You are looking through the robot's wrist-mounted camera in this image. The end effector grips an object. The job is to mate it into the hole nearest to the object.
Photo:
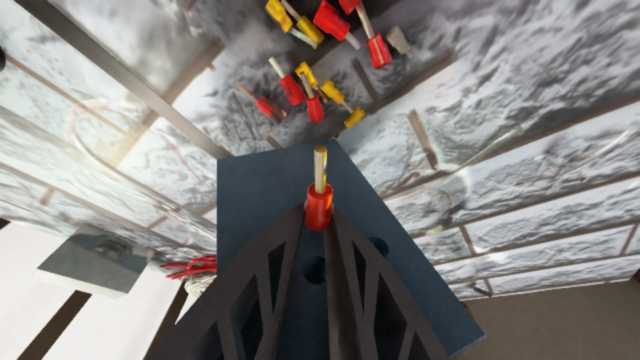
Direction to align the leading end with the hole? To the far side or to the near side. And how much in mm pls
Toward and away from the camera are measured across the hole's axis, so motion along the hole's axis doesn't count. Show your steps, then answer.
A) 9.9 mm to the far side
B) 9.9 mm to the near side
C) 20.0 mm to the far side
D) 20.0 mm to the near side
Leading end at (318, 219), hole at (316, 269)
Gap along the axis ≈ 21.5 mm
Pushed straight in, it lands at (317, 247)
Its miss has a component of 21.9 px to the far side
Scale that way ≈ 2.22 px/mm
Offset = 21.9 / 2.22 = 9.9 mm
So: B
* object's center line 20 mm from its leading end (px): (321, 182)
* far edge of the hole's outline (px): (317, 255)
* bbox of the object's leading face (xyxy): [304, 208, 331, 231]
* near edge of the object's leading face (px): (317, 231)
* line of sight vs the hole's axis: 22 degrees
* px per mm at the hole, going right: 2.4
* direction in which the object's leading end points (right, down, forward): [-0.05, 0.72, 0.69]
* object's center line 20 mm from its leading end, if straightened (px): (319, 182)
